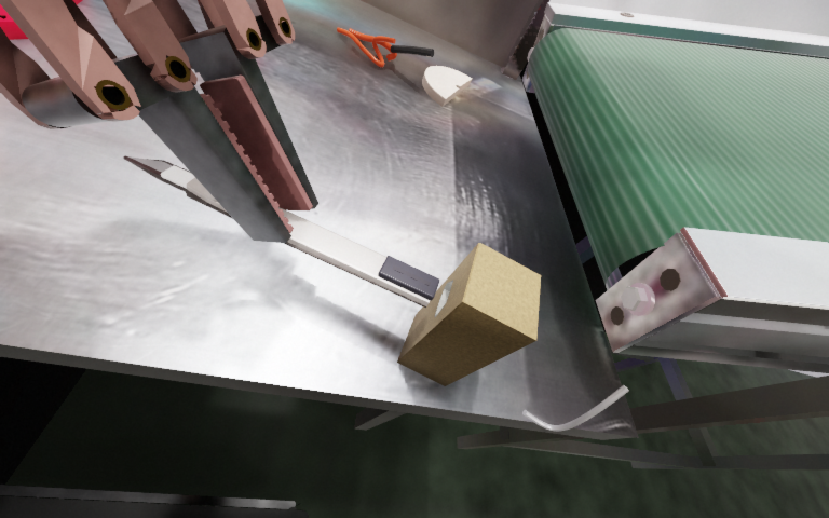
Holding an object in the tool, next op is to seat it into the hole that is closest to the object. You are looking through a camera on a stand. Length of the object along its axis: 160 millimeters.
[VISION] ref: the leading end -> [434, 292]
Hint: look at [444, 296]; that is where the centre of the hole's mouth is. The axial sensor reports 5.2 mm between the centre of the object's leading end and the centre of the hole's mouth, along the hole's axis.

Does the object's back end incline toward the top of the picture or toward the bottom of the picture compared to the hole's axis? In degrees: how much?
Down, 3 degrees
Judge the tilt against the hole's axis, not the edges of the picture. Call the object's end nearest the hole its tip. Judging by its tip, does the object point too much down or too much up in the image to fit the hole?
up
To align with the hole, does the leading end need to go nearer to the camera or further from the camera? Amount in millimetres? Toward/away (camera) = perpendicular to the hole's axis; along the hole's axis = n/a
Unclear from this view: probably between 2.0 mm nearer and 9.0 mm further. A closer look or another angle would help.
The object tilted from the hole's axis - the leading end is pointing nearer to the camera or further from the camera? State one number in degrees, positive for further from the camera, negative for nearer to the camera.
-3
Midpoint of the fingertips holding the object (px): [283, 215]
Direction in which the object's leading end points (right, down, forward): [0.91, 0.42, 0.02]
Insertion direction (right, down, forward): [0.88, 0.47, 0.07]
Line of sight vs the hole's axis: 78 degrees
